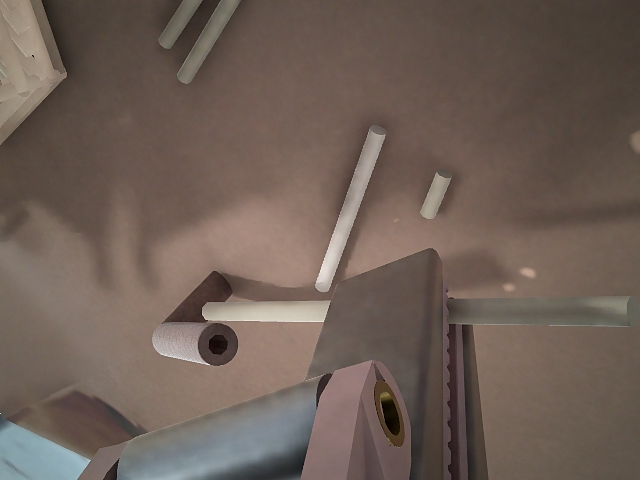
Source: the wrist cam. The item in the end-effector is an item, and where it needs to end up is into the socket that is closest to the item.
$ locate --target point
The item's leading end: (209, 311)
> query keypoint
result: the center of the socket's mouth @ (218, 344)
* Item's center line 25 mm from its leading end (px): (276, 311)
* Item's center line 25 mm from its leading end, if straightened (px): (242, 310)
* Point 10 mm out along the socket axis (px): (230, 346)
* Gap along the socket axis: 10 mm
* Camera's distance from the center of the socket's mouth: 19.2 cm
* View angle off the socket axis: 17°

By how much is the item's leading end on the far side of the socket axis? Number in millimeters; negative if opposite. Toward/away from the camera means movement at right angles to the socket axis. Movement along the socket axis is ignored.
-6

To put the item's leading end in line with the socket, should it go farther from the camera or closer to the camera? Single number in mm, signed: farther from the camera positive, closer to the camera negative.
+6

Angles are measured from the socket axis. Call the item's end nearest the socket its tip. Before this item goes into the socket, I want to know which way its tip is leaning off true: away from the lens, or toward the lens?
Toward the lens

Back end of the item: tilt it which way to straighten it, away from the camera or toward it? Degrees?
Toward the camera, 19°
